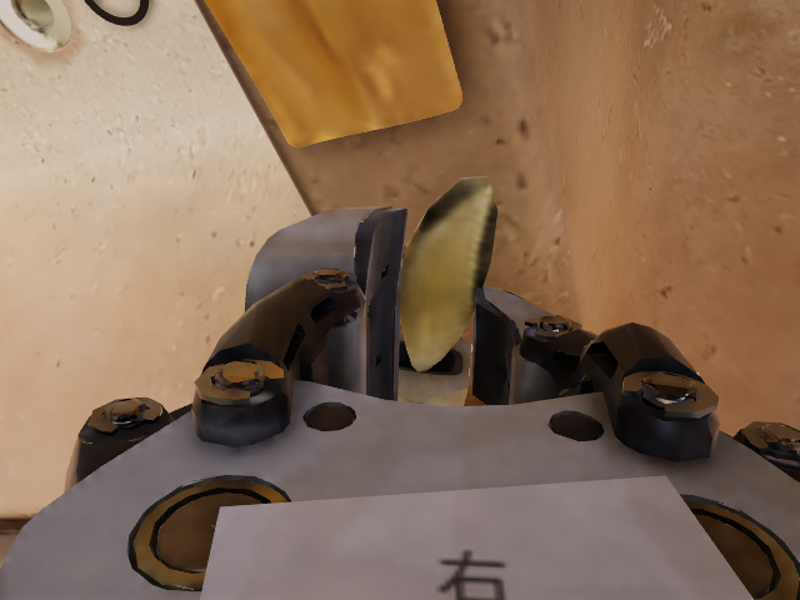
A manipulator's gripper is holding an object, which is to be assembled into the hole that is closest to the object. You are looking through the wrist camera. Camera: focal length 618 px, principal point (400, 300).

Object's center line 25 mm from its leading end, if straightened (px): (429, 306)

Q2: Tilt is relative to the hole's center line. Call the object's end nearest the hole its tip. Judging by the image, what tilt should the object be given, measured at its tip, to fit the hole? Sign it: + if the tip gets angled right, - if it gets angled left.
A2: 5°

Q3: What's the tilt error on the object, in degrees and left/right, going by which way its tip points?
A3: 5° left
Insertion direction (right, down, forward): [-0.06, 0.66, 0.75]
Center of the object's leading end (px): (419, 370)
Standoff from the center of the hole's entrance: 1.6 mm

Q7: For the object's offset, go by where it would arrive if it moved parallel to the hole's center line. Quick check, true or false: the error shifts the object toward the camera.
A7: True
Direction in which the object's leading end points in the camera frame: [-0.16, 0.71, 0.69]

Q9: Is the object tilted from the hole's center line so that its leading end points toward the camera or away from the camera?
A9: Toward
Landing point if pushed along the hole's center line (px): (419, 373)
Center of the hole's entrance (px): (423, 357)

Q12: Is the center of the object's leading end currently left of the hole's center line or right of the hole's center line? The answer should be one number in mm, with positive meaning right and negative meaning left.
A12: -0.4
